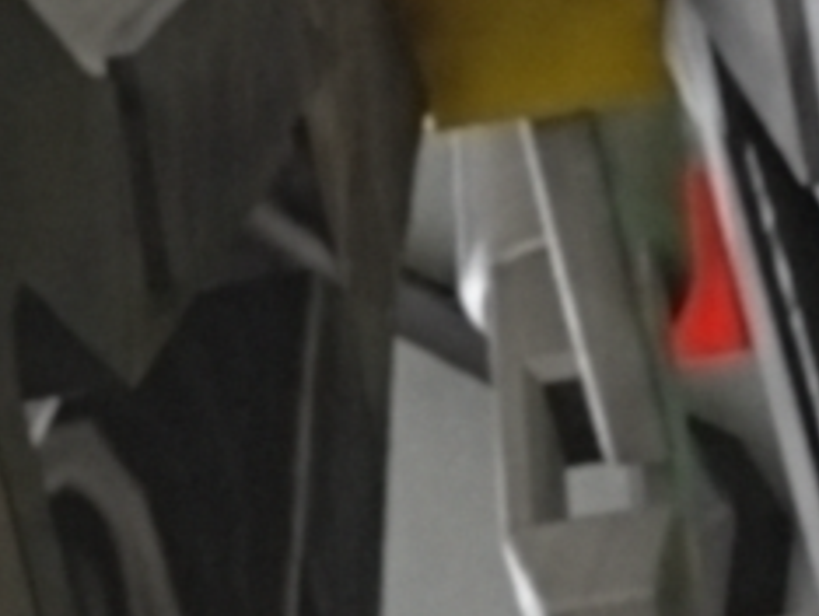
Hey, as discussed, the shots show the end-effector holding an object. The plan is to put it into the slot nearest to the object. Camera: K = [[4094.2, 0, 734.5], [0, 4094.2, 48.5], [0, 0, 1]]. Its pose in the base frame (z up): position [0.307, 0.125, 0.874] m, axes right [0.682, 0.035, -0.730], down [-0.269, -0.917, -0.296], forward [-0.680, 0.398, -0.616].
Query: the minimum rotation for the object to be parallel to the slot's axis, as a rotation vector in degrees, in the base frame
[2, 0, -2]

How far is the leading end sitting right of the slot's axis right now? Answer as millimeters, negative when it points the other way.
3

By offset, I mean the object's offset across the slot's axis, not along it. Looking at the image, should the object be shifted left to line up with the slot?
Yes

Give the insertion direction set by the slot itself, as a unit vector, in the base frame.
[-0.55, -0.37, -0.74]

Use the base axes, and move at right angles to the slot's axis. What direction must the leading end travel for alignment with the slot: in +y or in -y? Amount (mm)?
+y, 1 mm

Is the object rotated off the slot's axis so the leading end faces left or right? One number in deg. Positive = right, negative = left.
-1

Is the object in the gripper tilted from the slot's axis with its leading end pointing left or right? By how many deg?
Left, 1°

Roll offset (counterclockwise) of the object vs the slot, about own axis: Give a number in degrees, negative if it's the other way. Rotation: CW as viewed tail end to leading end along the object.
0

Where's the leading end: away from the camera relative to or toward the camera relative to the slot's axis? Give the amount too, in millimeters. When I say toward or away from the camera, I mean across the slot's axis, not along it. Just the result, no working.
Toward, 2 mm

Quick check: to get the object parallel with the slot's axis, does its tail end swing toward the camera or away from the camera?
Toward

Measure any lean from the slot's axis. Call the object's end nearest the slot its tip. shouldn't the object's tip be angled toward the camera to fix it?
no

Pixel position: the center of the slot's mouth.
(582, 432)

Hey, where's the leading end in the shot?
(642, 441)

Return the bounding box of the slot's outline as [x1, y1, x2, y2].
[533, 352, 633, 515]

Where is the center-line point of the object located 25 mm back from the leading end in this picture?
(555, 74)

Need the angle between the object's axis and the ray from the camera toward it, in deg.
44°

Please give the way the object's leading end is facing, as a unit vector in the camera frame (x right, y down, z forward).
[0.15, 0.75, 0.65]

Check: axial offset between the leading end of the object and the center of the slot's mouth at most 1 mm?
Yes

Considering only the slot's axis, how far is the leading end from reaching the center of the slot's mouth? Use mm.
1 mm

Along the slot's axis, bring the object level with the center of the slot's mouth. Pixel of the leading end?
(644, 449)
